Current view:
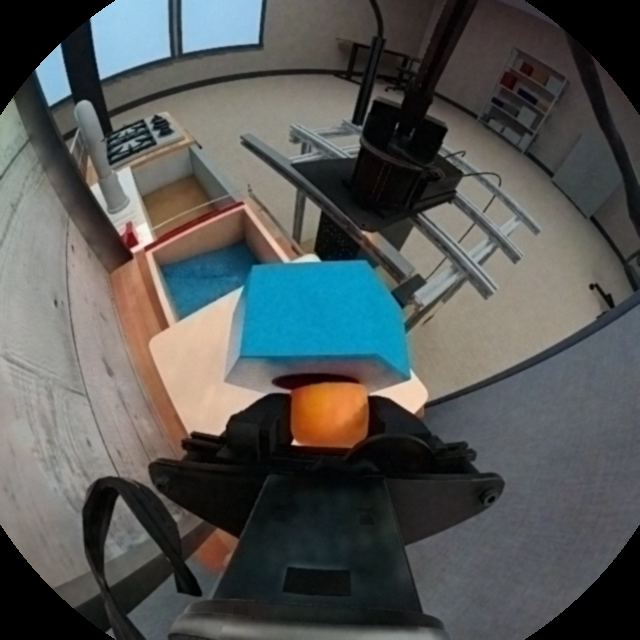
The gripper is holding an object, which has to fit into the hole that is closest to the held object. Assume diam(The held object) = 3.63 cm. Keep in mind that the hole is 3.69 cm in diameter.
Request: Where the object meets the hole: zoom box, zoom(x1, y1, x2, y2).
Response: zoom(280, 310, 460, 490)
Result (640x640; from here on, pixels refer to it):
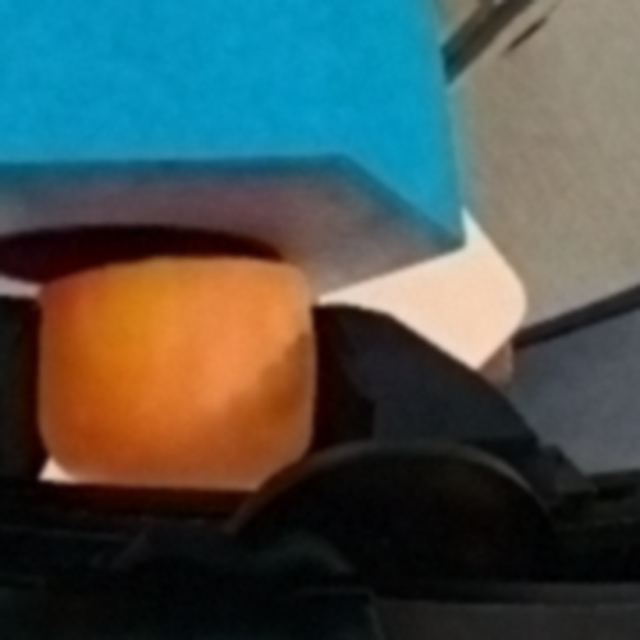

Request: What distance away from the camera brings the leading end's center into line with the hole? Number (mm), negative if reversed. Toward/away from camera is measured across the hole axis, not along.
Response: -1.8

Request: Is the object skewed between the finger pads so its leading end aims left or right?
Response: left

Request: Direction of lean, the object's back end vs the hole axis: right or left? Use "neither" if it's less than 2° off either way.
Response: right

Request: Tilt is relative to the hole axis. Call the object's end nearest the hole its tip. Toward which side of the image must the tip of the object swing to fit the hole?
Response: Right

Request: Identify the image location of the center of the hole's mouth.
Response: [125, 263]

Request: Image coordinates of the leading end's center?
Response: [169, 277]

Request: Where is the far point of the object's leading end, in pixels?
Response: [167, 300]

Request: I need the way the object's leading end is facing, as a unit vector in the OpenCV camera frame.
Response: [-0.06, -0.89, 0.44]

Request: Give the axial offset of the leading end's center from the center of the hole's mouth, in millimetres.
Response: 1.5 mm

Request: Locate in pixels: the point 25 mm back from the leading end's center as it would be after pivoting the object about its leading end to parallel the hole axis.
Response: [171, 465]
